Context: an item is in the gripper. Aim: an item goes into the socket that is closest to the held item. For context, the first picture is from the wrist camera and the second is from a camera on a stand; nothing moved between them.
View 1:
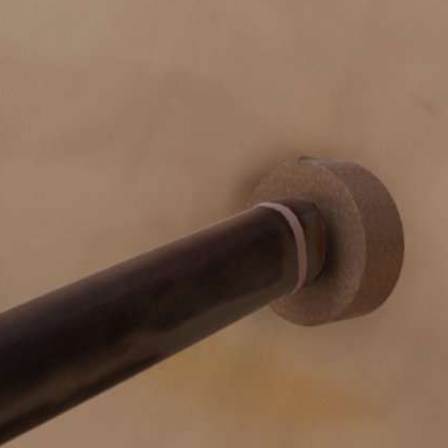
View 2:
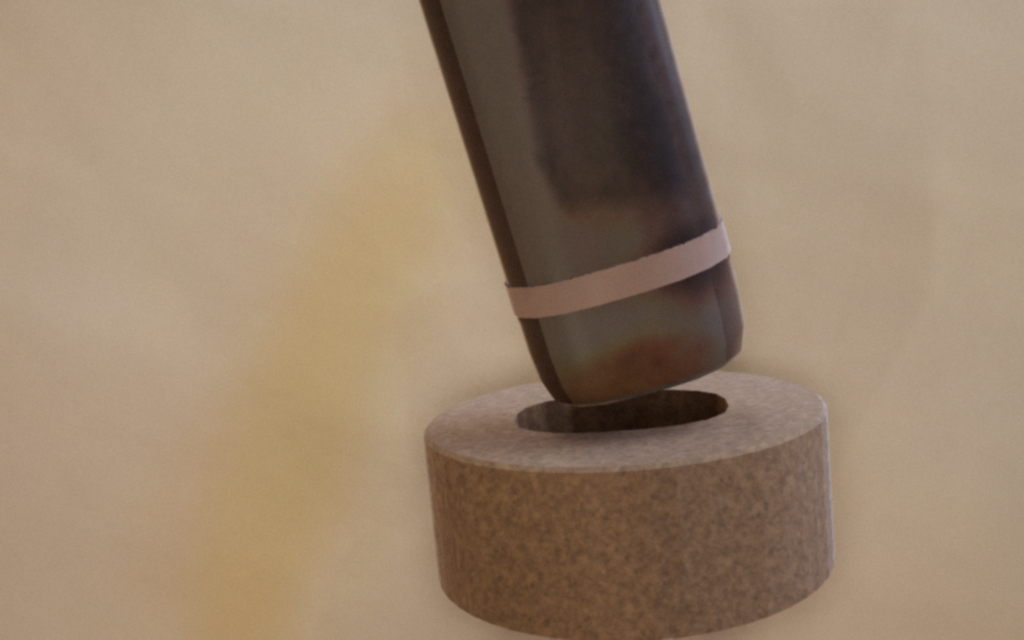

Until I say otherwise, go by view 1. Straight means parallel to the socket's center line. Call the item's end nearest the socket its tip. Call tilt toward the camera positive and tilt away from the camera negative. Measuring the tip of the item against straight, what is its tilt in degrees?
-4°

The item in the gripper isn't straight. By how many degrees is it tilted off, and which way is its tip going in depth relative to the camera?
4°, tip away from the camera

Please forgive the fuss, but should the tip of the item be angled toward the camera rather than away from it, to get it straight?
Yes

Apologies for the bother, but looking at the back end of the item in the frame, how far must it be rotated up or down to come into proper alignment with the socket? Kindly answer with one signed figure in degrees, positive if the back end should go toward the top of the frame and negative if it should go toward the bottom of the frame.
+13°

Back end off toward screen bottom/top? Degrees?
Toward screen bottom, 13°

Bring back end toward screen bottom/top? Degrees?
Toward screen top, 13°

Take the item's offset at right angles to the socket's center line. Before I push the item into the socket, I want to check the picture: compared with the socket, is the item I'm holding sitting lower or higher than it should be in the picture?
higher

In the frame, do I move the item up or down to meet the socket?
down

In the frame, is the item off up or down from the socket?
up

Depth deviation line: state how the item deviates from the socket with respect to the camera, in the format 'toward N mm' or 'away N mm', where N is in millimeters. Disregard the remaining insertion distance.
toward 9 mm

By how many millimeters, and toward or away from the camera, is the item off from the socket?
9 mm toward the camera.
